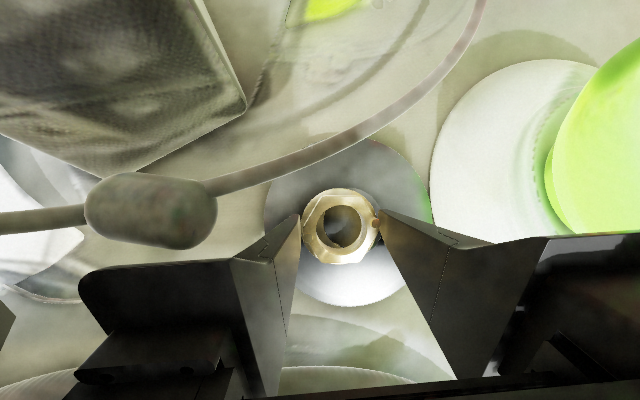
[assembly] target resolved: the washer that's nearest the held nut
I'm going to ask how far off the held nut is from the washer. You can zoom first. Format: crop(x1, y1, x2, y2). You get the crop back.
crop(230, 140, 390, 300)
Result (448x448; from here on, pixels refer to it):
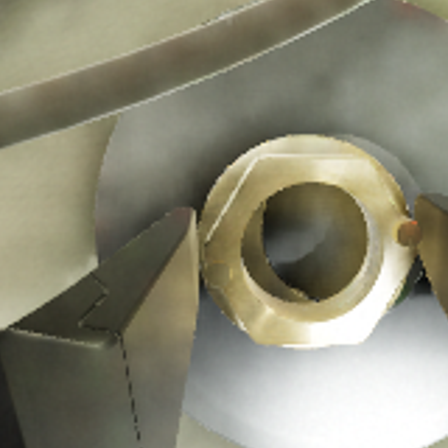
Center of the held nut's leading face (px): [303, 240]
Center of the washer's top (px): [333, 230]
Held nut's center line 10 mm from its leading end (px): [311, 251]
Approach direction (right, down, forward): [-0.05, 0.08, 1.00]
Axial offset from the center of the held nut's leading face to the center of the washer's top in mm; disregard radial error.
Unclear when looking along the axis: roughly 0 to 9 mm. A look from the side would help.
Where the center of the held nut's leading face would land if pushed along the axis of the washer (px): [300, 239]
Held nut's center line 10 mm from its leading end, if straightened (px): [311, 242]
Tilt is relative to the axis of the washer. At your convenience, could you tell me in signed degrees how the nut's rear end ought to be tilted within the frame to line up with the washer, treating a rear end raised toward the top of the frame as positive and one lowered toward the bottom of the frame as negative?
+10°
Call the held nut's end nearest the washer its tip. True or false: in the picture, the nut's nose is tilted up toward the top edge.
True
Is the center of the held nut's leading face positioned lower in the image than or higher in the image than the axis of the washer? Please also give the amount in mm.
Lower, 2.0 mm
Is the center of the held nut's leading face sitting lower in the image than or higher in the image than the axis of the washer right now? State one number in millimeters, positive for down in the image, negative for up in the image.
+2.0
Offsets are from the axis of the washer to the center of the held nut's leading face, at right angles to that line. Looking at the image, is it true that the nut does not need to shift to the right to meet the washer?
No
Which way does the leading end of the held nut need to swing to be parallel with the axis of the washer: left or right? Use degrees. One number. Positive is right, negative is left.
0
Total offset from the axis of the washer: 7.8 mm
